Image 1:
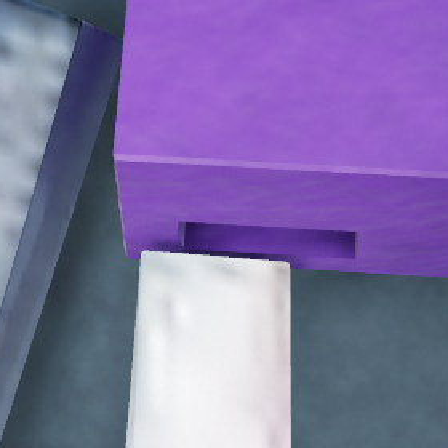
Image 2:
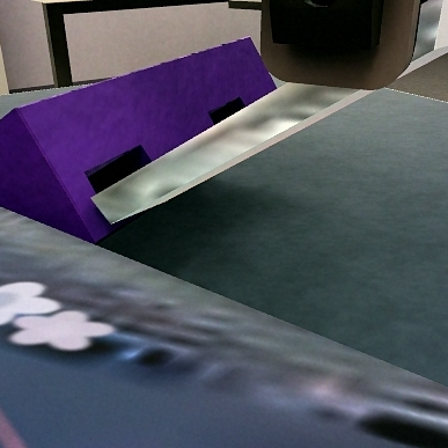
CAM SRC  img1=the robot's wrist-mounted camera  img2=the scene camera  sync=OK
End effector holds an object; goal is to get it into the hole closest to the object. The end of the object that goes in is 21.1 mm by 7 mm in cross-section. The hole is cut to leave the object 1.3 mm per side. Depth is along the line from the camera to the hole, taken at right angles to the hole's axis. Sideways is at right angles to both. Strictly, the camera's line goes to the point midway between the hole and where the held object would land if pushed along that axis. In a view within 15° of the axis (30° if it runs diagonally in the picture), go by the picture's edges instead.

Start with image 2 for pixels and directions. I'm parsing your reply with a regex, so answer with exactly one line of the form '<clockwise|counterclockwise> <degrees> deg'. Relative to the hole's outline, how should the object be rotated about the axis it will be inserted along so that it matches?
counterclockwise 7 deg
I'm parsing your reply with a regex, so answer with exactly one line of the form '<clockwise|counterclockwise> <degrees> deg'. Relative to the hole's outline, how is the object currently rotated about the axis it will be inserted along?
clockwise 7 deg
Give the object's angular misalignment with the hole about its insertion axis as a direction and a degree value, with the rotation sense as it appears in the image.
clockwise 7 deg
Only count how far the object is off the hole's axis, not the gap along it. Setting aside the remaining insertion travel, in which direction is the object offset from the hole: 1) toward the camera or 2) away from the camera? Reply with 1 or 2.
1
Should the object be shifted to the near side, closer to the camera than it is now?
No
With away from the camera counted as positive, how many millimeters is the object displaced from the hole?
-6.7 mm
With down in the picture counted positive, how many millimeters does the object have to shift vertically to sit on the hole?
-5.7 mm
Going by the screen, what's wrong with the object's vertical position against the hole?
It's low
